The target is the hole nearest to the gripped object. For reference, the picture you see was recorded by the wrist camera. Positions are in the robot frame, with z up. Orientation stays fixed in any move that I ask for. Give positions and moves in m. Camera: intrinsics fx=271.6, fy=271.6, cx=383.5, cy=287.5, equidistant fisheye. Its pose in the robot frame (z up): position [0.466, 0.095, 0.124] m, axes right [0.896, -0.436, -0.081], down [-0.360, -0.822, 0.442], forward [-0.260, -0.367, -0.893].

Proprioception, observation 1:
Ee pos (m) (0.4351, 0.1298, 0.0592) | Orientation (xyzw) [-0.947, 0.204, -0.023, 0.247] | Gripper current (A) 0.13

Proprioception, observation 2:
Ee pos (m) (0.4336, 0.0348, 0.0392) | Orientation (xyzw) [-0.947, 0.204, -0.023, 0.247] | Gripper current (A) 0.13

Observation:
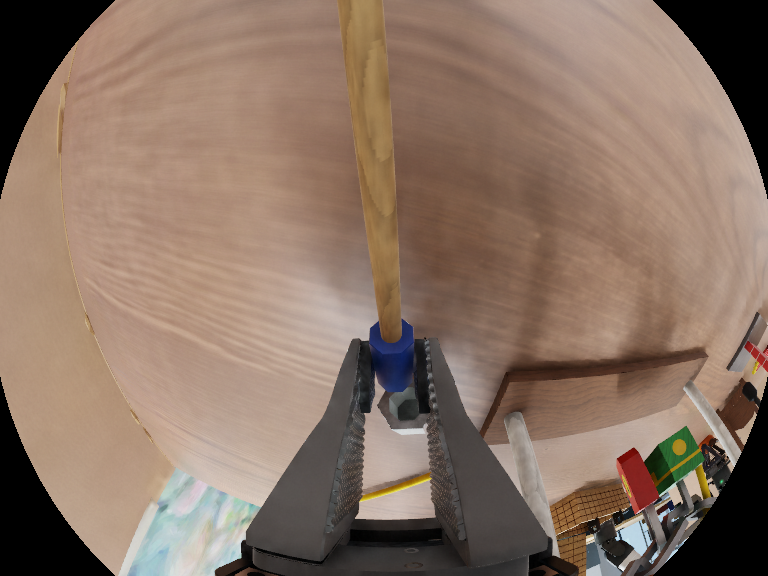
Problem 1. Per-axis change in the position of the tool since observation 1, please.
(-0.0015, -0.0950, -0.0200)

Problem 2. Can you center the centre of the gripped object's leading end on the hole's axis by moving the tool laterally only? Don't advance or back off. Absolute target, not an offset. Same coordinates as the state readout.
(0.4354, 0.0289, 0.0480)

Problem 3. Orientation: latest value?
[-0.947, 0.204, -0.023, 0.247]
